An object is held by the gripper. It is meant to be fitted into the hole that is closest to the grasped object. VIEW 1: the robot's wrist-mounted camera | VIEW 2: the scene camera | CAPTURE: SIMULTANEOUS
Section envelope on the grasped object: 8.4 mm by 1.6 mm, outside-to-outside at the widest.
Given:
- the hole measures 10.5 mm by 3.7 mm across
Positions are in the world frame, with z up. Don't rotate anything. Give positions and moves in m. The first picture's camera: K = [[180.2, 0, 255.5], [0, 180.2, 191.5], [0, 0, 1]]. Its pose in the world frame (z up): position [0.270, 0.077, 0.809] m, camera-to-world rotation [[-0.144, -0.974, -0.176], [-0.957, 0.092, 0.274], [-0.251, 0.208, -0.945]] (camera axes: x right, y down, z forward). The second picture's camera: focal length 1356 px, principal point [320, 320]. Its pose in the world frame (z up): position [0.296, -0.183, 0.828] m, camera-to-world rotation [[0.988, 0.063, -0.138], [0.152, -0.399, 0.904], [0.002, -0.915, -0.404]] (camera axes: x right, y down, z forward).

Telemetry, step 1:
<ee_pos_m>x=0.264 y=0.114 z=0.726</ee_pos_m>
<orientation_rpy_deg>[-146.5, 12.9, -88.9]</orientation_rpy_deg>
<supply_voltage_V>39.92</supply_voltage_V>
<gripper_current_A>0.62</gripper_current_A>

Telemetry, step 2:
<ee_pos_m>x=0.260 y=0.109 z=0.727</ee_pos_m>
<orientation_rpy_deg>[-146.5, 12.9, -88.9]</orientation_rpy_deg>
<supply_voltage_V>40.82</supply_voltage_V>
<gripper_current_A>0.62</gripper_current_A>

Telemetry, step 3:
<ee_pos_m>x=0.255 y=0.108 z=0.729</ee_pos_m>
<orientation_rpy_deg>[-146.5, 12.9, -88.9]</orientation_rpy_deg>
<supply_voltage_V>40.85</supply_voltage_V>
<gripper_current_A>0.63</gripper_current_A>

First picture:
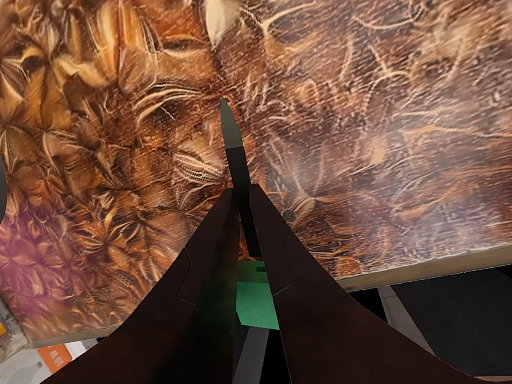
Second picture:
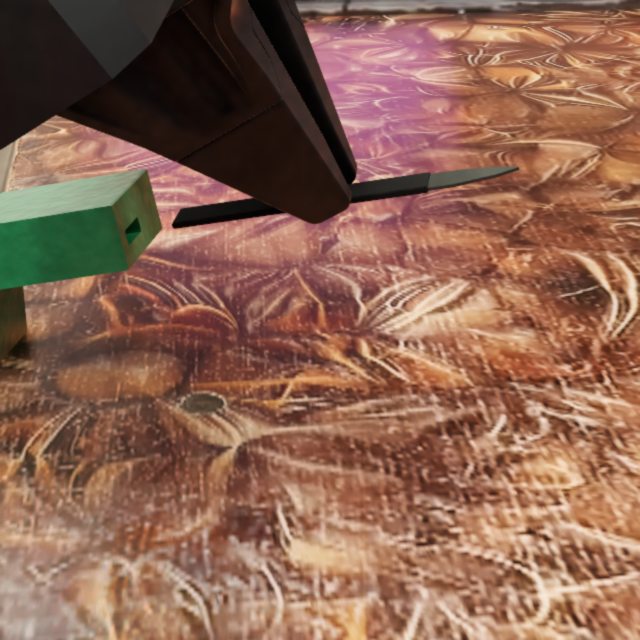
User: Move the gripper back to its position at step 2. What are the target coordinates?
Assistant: x=0.260 y=0.109 z=0.727
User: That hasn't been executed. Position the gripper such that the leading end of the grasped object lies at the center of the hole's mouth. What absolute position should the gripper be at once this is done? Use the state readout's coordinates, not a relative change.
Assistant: x=0.245 y=0.105 z=0.726
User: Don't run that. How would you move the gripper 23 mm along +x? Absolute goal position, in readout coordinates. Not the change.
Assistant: x=0.278 y=0.108 z=0.729
